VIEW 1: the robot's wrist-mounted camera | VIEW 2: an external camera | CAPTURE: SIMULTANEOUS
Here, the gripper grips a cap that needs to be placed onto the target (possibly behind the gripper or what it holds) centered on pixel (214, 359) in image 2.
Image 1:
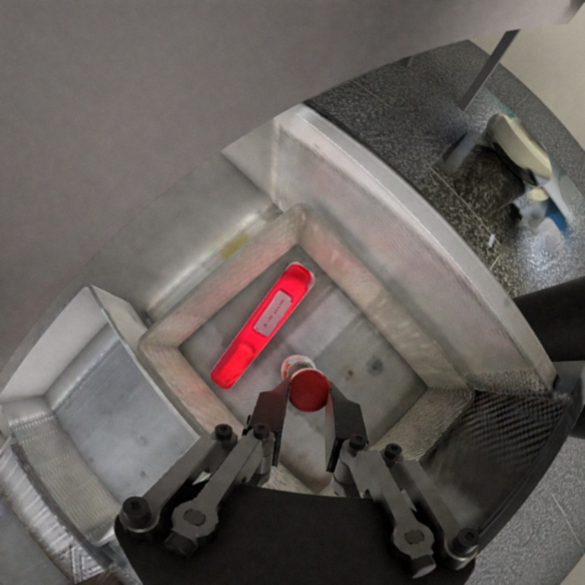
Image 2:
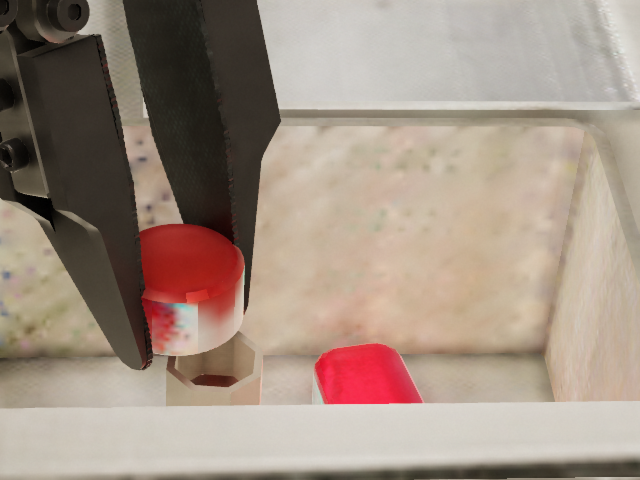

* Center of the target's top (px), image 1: (301, 375)
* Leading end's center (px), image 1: (308, 387)
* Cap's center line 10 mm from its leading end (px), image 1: (309, 391)
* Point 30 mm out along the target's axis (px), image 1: (306, 381)
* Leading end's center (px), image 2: (177, 317)
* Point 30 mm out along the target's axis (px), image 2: (218, 225)
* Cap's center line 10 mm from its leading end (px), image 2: (177, 271)
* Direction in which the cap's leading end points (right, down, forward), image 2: [-0.03, 0.82, 0.57]
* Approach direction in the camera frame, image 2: [-0.05, 0.78, 0.62]
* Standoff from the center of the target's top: 8.4 mm
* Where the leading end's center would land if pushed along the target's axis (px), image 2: (177, 353)
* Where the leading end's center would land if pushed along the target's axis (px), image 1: (306, 385)
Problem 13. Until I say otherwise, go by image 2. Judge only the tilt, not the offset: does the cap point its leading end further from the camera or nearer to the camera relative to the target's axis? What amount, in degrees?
Nearer, 3°
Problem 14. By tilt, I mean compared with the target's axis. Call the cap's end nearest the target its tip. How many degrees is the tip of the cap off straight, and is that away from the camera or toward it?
3°, toward the camera
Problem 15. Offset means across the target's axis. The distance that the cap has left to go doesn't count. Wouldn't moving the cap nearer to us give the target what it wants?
Yes
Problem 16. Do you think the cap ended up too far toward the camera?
No
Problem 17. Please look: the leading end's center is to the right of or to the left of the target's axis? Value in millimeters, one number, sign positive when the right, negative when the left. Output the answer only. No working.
-6.6
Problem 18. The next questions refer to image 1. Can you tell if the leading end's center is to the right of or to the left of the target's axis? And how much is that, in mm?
Right, 3.1 mm
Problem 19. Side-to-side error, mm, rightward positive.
3.1 mm
